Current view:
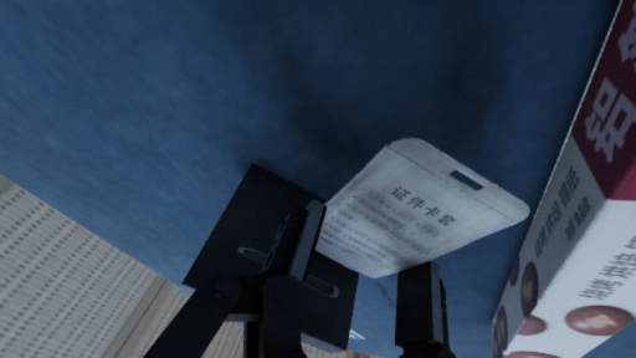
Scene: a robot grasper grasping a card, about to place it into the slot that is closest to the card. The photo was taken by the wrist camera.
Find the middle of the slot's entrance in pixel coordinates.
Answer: (290, 271)
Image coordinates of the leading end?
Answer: (334, 259)
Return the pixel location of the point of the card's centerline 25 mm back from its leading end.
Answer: (357, 245)
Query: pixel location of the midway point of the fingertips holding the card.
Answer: (365, 244)
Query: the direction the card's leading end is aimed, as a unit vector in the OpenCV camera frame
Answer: [-0.42, 0.51, 0.76]
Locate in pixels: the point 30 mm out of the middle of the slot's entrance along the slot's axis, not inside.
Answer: (310, 255)
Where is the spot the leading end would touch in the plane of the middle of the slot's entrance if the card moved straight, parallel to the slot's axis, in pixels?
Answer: (321, 268)
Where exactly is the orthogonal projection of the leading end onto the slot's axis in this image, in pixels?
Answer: (301, 262)
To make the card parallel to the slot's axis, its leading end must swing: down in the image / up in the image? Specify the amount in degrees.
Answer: 1° down
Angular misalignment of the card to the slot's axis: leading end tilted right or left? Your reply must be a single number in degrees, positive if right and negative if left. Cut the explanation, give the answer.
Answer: 0
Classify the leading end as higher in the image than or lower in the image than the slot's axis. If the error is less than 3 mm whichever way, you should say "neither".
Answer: higher
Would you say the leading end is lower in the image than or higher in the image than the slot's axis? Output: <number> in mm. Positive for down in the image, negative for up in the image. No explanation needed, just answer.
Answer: -4.8
